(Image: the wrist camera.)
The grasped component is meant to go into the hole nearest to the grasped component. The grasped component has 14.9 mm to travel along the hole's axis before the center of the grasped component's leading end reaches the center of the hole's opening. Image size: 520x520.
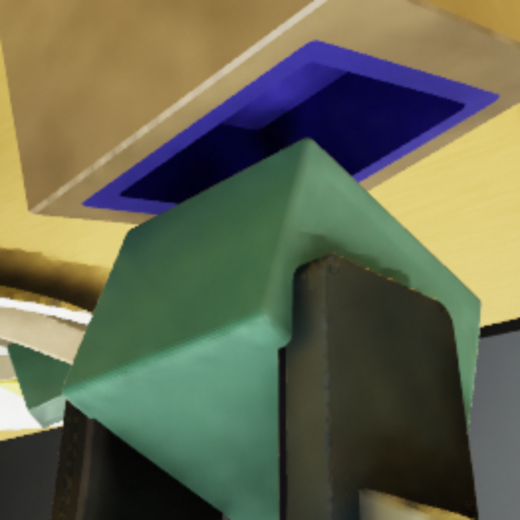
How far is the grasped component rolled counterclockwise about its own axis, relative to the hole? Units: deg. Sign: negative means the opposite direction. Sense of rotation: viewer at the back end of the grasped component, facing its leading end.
0

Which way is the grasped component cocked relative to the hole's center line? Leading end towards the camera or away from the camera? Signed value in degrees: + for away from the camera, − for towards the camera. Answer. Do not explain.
26

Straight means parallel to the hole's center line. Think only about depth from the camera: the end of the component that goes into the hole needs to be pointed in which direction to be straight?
Toward the camera
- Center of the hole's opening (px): (297, 149)
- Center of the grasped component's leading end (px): (298, 258)
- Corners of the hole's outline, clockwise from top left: (116, 196), (314, 57), (469, 105), (284, 217)
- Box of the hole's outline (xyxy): [116, 57, 469, 217]
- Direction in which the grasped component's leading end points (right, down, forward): [0.24, -0.60, 0.76]
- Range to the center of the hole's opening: 14.0 cm
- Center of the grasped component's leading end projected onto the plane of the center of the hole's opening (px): (268, 158)
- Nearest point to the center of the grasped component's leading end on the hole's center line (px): (329, 249)
